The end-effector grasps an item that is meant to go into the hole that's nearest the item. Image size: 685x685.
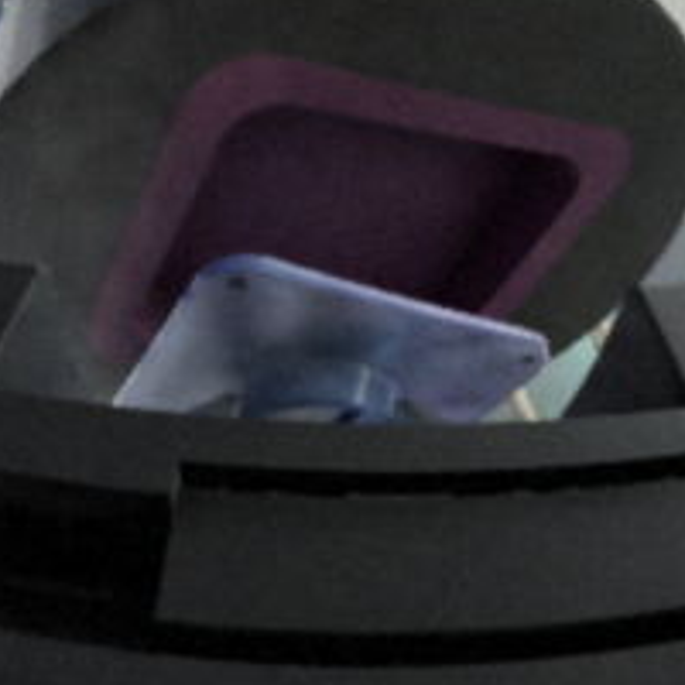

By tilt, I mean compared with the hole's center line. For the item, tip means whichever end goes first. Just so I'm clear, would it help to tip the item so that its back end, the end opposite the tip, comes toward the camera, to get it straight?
No
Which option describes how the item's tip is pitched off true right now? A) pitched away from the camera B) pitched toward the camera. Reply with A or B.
A
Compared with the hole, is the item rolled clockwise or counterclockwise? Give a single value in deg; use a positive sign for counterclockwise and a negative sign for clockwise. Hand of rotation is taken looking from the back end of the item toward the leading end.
-2
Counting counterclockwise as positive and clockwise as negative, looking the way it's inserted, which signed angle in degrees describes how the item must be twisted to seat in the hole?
2°
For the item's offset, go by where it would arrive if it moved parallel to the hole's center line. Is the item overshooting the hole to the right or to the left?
left
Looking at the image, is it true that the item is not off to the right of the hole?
Yes
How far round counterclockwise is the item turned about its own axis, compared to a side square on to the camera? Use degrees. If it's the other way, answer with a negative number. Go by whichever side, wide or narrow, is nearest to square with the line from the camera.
-25
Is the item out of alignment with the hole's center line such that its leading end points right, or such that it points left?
right
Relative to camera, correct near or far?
Near
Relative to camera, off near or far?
Far
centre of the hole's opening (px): [353, 266]
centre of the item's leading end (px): [320, 387]
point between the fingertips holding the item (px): [311, 415]
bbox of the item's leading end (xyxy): [104, 237, 567, 482]
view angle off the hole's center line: 53°
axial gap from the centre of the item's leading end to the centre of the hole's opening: 13.8 mm
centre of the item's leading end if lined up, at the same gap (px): [368, 326]
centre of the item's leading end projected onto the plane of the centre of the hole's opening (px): [308, 329]
